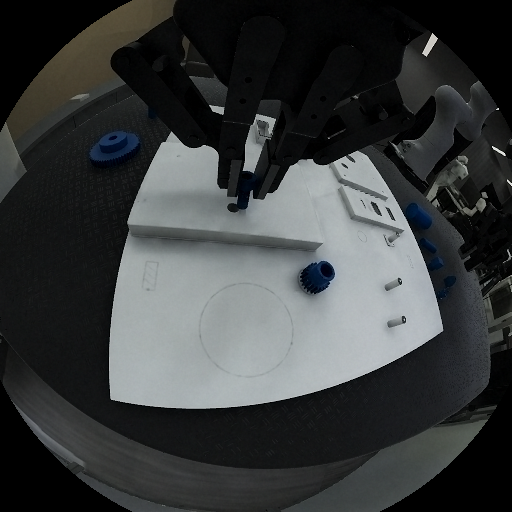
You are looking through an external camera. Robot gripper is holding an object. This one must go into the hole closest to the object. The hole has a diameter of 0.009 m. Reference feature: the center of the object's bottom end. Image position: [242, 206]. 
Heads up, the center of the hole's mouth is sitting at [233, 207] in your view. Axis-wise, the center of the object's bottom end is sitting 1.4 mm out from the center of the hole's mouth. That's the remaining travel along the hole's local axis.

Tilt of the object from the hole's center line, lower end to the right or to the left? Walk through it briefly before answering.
Lower end at [242, 206]
20 mm back along its center line: [245, 185]
If it were straight, that would be at [249, 187]
The difference has a component of 3.7 px to the left
At about 1.48 px/mm, that's 3.7 / 1.48 = 2.5 mm
Its top leans asin(2.5 / 20) = 7° that way, so its lower end points to the right
=> right
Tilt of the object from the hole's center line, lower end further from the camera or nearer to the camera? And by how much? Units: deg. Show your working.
Lower end at [242, 206]
20 mm back along its center line: [245, 185]
If it were straight, that would be at [249, 187]
The difference has a component of 0.1 px further from the camera
At about 0.94 px/mm, that's 0.1 / 0.94 = 0.1 mm
Its top leans asin(0.1 / 20) = 0° that way
=> 0°
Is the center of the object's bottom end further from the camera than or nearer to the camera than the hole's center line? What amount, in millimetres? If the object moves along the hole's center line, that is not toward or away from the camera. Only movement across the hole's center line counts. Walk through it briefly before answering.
Lower end at [242, 206], hole at [233, 207]
Gap along the axis ≈ 1.4 mm
Pushed straight in, it lands at [241, 207]
Its miss has a component of 2.9 px further from the camera
Scale that way ≈ 0.96 px/mm
Offset = 2.9 / 0.96 = 3.0 mm
=> 3.0 mm further
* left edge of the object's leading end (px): [236, 204]
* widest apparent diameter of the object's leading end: 11 px
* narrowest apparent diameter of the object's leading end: 8 px
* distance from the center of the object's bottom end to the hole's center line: 6.6 mm
